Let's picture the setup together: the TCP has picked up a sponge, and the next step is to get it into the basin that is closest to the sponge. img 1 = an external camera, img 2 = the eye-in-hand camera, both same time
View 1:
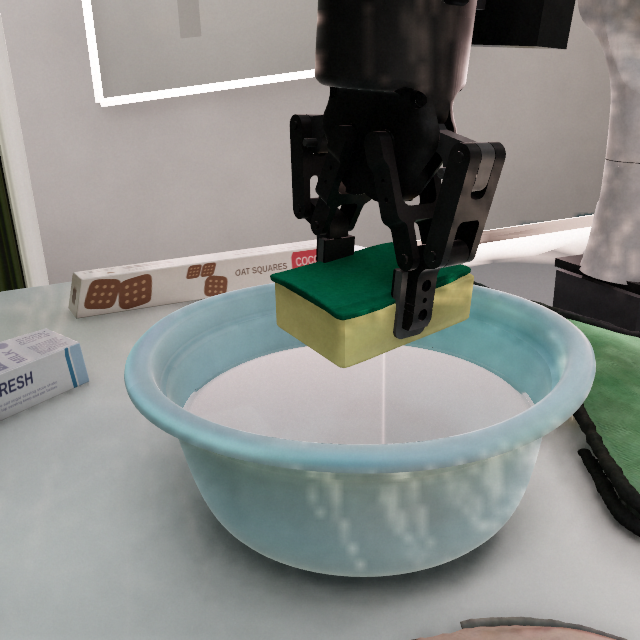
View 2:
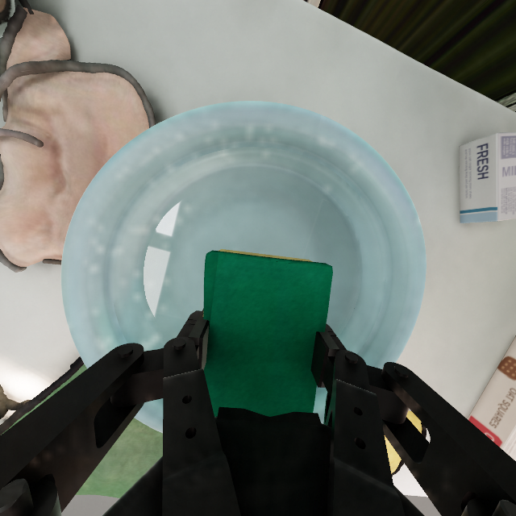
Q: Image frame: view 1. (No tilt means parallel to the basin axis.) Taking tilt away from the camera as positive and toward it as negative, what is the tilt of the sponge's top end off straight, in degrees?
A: -6°
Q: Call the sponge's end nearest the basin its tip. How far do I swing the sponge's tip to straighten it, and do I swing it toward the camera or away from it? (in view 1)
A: 6°, toward the camera
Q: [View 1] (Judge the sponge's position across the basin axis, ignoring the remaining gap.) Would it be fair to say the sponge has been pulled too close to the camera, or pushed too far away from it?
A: pushed
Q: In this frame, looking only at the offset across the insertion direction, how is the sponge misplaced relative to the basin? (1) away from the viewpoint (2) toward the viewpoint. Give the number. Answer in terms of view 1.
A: 1
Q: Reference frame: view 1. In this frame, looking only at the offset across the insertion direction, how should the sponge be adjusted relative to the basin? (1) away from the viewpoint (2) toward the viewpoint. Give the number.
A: 2
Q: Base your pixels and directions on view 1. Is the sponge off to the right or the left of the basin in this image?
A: The right
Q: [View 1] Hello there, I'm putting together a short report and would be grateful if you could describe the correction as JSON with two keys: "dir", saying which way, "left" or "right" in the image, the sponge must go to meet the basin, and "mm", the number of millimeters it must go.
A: {"dir": "left", "mm": 9}
